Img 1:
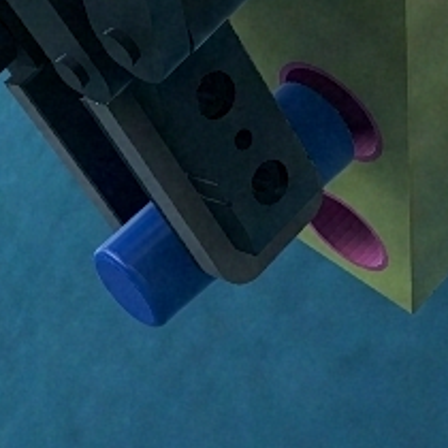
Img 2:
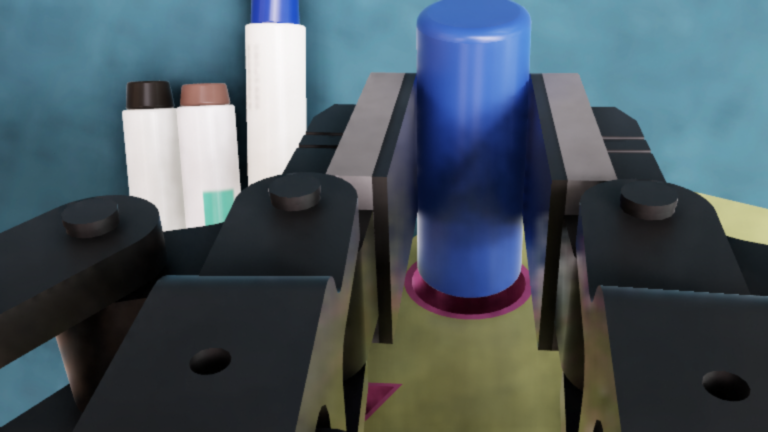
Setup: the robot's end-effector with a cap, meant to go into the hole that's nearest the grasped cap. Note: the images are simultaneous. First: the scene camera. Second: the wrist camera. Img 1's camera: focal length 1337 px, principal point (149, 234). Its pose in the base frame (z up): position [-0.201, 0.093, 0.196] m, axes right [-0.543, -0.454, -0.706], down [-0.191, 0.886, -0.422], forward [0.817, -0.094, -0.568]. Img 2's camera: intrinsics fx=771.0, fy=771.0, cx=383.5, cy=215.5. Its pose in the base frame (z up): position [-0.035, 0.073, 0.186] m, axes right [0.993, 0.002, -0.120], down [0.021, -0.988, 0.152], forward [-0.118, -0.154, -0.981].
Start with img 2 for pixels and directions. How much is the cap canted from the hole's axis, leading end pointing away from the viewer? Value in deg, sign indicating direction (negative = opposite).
5

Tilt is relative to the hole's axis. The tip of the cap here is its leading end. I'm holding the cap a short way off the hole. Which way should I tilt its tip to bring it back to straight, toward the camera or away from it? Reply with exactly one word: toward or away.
toward

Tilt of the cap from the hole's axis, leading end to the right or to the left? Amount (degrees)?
0°
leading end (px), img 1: (315, 124)
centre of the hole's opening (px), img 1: (330, 112)
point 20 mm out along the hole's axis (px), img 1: (250, 196)
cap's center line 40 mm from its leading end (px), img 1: (137, 280)
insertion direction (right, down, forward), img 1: [0.67, -0.68, 0.29]
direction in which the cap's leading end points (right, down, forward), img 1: [0.71, -0.62, 0.33]
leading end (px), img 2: (468, 265)
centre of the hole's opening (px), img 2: (468, 280)
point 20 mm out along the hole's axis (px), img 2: (470, 173)
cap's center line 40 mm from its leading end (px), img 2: (473, 31)
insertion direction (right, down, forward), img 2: [0.04, 0.87, 0.49]
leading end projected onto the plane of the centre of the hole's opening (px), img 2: (468, 282)
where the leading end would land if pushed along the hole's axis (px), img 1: (328, 110)

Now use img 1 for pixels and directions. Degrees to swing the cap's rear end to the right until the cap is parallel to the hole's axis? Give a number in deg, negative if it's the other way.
4

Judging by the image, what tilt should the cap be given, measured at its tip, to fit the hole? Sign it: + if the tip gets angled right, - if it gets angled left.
-4°
